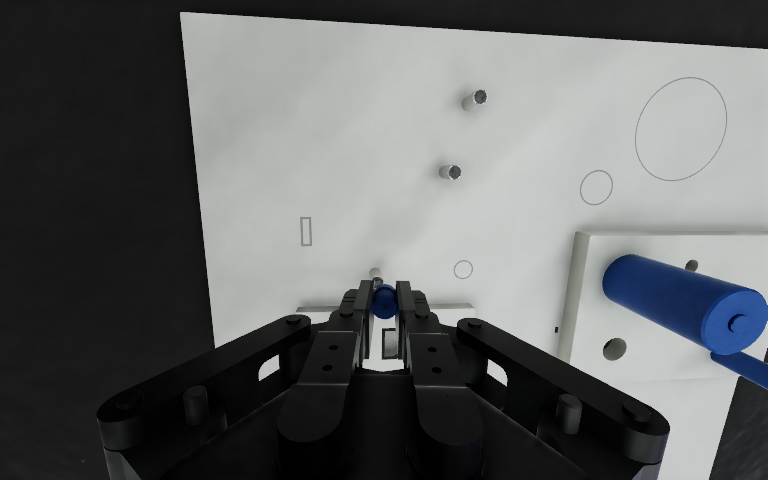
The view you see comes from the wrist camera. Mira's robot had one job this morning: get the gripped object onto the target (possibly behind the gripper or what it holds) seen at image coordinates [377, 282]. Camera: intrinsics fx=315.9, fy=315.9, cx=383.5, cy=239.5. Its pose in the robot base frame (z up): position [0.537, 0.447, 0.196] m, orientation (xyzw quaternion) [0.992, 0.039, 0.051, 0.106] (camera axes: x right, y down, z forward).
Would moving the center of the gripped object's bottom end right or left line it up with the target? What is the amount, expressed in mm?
2.7 mm left
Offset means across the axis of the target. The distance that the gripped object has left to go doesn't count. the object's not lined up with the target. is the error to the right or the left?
to the right
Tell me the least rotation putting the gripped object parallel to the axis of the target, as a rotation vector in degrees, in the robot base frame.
[-1, 6, 0]
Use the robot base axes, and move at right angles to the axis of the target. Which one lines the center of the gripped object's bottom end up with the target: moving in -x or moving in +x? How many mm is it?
2.8 mm -x
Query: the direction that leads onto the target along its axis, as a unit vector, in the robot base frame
[0.00, 0.00, -1.00]
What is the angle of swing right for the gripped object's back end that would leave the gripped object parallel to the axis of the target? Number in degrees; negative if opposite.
6.1
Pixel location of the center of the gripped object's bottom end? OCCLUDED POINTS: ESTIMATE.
(385, 294)
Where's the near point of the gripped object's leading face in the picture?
(382, 283)
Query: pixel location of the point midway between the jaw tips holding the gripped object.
(384, 304)
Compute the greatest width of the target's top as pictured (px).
14
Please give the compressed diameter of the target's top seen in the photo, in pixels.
13
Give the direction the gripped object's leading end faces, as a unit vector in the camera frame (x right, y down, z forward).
[0.01, -0.22, 0.98]
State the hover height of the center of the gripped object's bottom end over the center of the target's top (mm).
18.4
